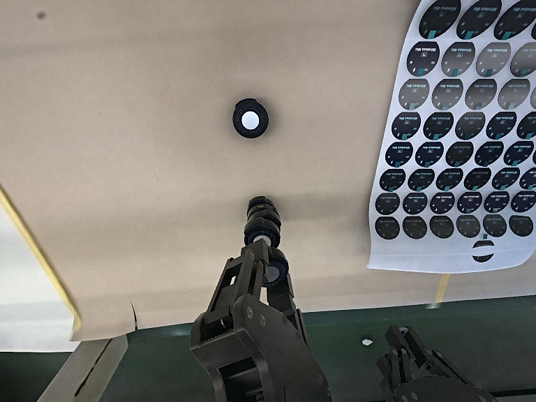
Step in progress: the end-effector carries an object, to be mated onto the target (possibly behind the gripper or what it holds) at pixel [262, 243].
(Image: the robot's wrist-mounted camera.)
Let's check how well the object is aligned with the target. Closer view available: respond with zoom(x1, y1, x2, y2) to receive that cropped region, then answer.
zoom(230, 220, 330, 320)
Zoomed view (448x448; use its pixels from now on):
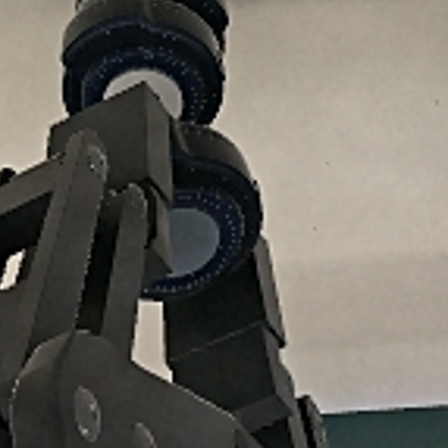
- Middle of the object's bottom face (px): (160, 188)
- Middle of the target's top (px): (142, 104)
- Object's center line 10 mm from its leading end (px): (171, 230)
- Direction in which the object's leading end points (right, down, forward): [-0.17, -0.41, 0.90]
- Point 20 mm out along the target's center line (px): (143, 180)
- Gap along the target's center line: 14.8 mm
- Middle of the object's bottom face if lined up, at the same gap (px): (143, 159)
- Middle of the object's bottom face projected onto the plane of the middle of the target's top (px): (158, 132)
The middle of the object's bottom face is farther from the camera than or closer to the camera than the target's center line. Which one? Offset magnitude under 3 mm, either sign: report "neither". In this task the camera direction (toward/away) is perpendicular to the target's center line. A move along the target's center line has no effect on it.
Farther
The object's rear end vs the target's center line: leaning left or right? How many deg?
8° right
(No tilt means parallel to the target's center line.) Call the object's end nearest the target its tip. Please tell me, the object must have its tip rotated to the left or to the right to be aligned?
To the right.
